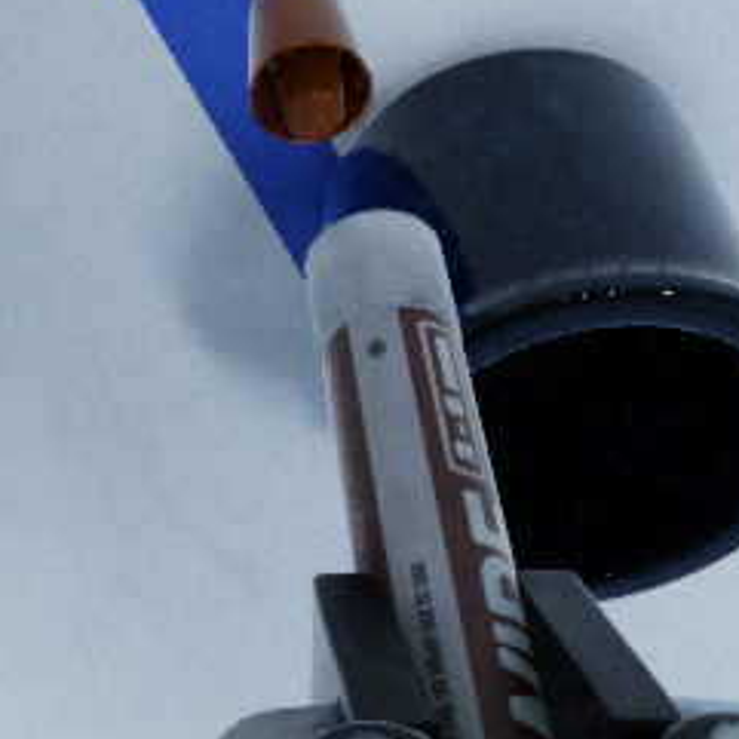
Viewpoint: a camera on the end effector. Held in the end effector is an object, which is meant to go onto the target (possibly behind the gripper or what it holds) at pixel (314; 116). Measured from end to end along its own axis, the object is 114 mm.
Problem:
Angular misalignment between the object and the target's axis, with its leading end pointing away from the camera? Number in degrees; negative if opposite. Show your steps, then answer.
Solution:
Leading end at [372, 259]
50 mm back along its center line: [434, 577]
If it were straight, that would be at [434, 566]
The difference has a component of 11.4 px farther from the camera
At about 5.4 px/mm, that's 11.4 / 5.4 = 2.1 mm
Its tail end leans asin(2.1 / 50) = 2° that way, so its leading end points closer to the camera
=> -2
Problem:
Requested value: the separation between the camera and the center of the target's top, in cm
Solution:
23.0 cm
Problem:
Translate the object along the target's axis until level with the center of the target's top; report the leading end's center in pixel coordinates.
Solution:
[342, 107]
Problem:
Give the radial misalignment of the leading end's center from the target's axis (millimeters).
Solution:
4.2 mm
